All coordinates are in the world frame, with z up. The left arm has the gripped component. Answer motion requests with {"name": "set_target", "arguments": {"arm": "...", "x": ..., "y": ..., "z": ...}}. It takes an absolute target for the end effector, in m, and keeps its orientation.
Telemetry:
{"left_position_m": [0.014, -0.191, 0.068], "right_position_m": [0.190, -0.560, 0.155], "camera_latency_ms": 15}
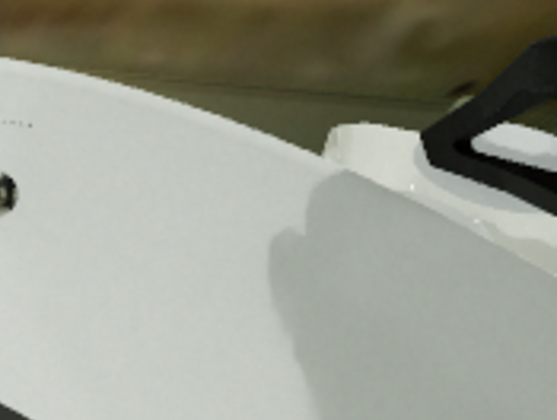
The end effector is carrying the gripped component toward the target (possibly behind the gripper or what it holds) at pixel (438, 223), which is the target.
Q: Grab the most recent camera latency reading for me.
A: 15 ms
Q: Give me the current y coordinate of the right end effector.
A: -0.560
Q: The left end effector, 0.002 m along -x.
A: {"name": "set_target", "arguments": {"arm": "left", "x": 0.012, "y": -0.191, "z": 0.068}}
